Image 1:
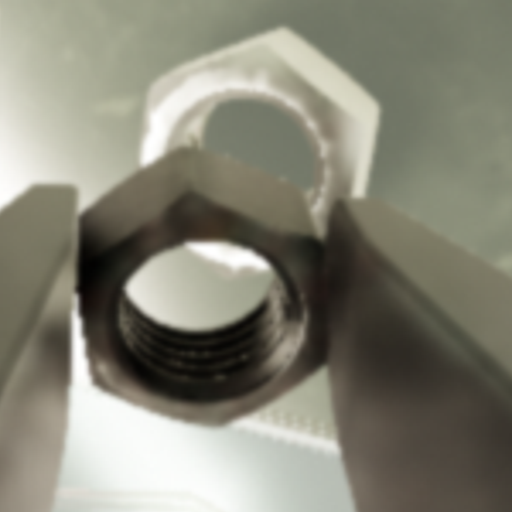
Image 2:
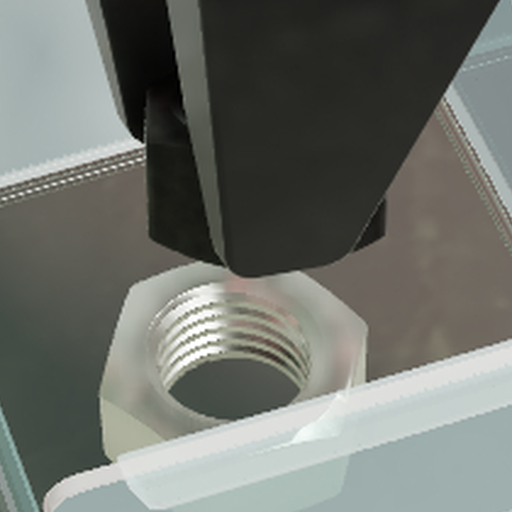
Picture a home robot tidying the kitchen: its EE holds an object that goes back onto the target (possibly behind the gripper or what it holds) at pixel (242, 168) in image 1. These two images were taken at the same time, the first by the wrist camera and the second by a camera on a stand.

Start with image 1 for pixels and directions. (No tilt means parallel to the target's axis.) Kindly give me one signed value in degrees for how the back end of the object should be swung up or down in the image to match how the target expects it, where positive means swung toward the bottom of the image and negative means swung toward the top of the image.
-9°
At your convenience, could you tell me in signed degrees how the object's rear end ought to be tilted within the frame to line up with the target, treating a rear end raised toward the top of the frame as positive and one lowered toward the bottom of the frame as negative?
+9°
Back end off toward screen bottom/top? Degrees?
Toward screen bottom, 9°
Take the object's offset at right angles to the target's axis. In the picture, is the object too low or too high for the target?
It's too low in the picture.
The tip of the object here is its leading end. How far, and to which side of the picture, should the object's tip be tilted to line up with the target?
20° to the right
